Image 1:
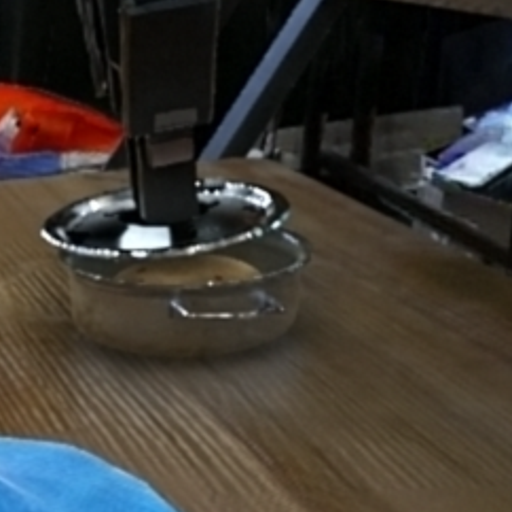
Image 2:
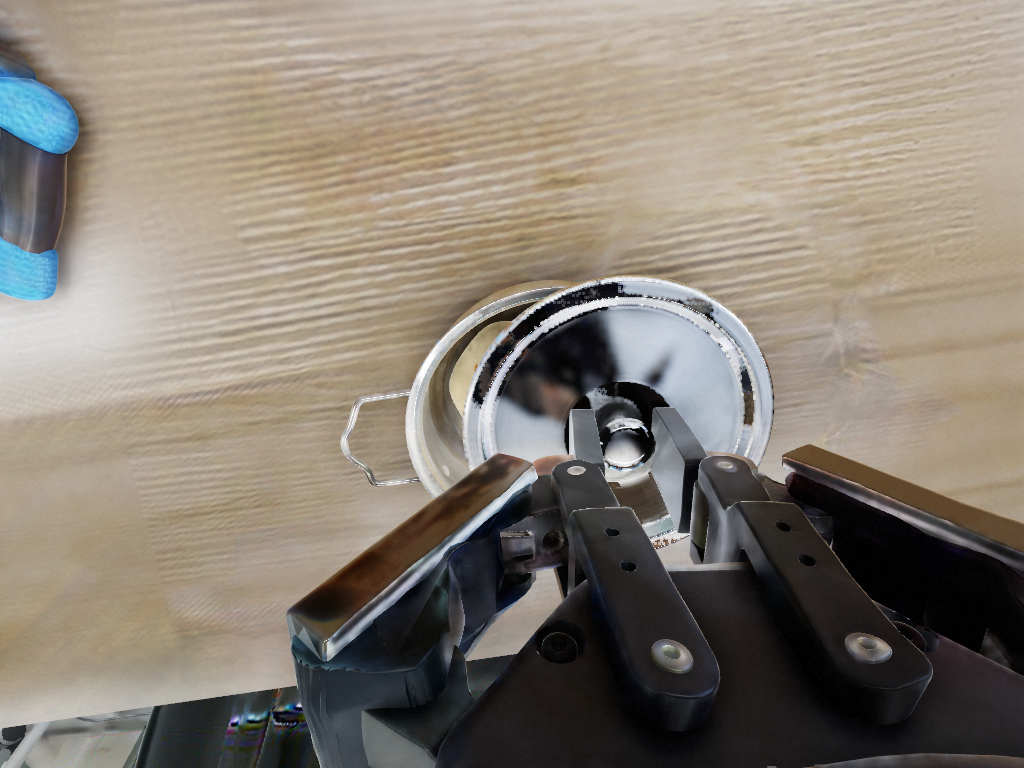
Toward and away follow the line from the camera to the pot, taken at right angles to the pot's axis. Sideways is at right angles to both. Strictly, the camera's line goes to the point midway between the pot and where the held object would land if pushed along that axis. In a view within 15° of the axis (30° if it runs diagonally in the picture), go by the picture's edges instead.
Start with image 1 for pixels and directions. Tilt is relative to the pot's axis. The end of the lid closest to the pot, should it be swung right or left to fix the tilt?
It should be swung left.

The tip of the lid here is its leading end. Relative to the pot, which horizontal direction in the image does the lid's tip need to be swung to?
Left

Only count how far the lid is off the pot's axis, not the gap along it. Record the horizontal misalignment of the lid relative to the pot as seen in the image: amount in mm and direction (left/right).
7.7 mm left

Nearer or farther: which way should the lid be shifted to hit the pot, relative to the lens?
Nearer

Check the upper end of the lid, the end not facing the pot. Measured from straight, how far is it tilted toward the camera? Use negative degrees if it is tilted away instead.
3°
